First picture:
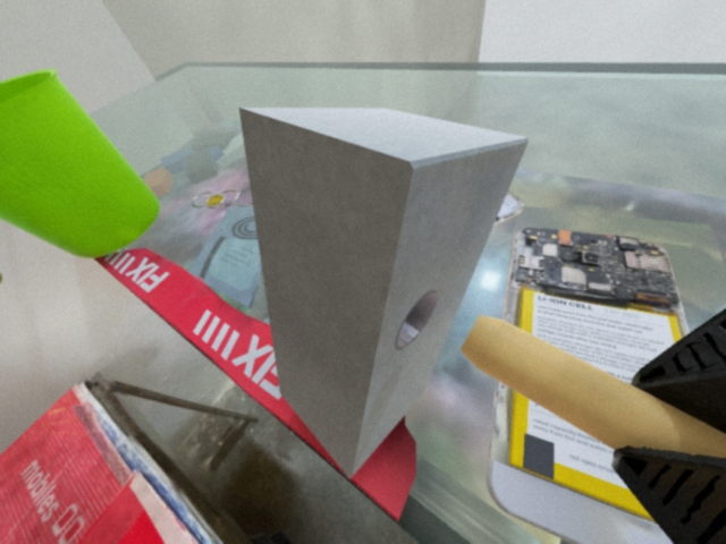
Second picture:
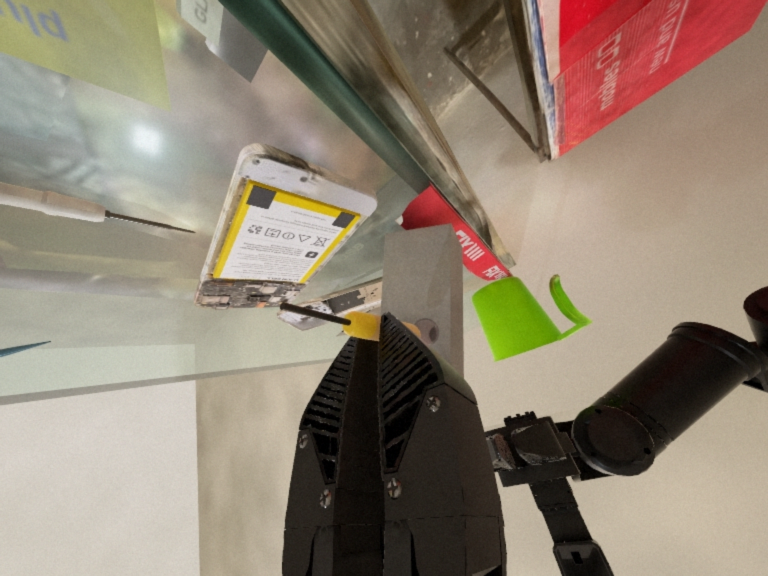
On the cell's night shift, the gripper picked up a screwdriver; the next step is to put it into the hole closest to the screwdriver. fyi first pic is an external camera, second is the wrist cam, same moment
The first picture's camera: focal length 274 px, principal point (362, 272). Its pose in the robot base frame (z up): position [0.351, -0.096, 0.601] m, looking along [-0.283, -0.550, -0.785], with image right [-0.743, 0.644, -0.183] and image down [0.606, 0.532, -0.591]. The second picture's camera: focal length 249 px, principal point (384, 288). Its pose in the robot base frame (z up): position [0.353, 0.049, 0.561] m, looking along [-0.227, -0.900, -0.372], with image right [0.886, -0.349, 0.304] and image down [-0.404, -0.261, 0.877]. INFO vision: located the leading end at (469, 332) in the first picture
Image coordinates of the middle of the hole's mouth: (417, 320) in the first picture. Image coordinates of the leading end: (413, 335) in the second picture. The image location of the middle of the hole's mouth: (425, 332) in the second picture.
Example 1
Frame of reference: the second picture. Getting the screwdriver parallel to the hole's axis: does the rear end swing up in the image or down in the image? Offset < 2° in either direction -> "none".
none
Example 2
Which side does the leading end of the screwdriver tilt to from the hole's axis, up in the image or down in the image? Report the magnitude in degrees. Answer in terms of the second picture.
down, 0.7°
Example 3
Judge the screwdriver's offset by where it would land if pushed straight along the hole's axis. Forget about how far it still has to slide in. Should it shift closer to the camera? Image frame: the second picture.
Yes
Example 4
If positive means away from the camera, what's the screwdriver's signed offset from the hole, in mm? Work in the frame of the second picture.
+3 mm
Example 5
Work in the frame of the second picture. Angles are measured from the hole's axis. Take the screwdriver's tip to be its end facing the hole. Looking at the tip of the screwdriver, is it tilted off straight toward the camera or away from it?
Toward
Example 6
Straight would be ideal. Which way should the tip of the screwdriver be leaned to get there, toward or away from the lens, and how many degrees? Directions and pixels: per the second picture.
Away from the lens, 7.6°
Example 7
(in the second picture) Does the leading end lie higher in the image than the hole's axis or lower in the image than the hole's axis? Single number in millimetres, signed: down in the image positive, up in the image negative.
3
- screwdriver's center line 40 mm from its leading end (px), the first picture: (676, 446)
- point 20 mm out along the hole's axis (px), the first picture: (489, 368)
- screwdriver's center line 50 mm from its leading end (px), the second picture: (365, 326)
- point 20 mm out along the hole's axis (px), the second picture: (415, 330)
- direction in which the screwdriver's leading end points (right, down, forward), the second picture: [0.55, 0.24, 0.80]
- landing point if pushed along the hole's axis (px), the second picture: (419, 336)
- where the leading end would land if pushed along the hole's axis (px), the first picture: (427, 306)
